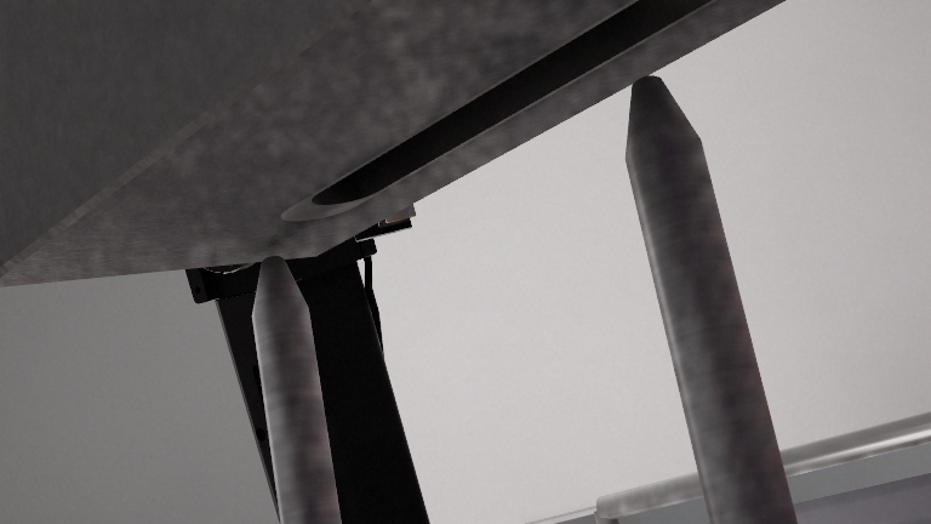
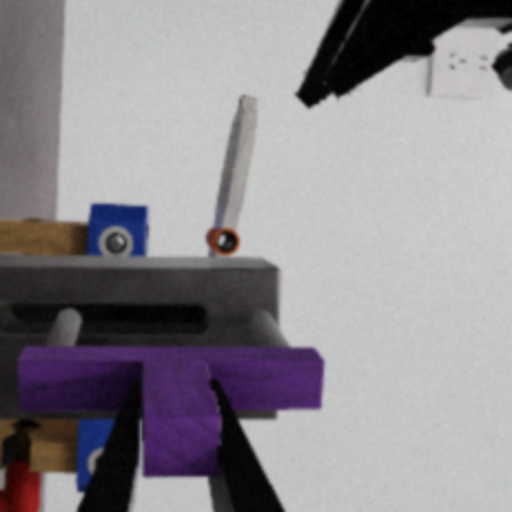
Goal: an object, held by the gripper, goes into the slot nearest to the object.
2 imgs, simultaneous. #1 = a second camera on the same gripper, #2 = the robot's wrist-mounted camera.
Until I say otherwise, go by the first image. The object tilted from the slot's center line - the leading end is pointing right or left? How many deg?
right, 7 degrees

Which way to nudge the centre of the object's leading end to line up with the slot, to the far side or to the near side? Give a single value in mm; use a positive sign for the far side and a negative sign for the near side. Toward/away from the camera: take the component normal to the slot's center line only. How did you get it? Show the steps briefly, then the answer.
Leading end at [431, 182], slot at [542, 79]
Gap along the axis ≈ 2.9 mm
Pushed straight in, it lands at [423, 157]
Its miss has a component of 35.6 px to the far side
Scale that way ≈ 2.72 px/mm
Offset = 35.6 / 2.72 = 13.1 mm
So: -13.1

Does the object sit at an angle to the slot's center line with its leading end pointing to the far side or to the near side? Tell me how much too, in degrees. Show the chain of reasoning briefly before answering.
If it were straight, the object would be seen about 76° from end-on
It's seen about 72° from end-on
Its back end leans 76 - 72 = 4° to the near side, so its leading end points to the far side
So: far side, 4 degrees
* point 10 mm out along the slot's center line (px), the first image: [575, 175]
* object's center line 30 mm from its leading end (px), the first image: [482, 458]
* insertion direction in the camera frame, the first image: [-0.31, -0.94, 0.16]
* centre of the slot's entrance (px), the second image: [102, 319]
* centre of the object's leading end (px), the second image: [165, 313]
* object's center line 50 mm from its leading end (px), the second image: [173, 380]
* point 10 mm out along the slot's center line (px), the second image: [99, 325]
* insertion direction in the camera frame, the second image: [-0.04, -0.07, 1.00]
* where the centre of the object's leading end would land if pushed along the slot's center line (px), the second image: [165, 311]

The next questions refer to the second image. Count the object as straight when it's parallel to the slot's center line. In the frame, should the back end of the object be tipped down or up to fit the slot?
up

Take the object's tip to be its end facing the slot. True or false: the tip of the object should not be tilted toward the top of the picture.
True
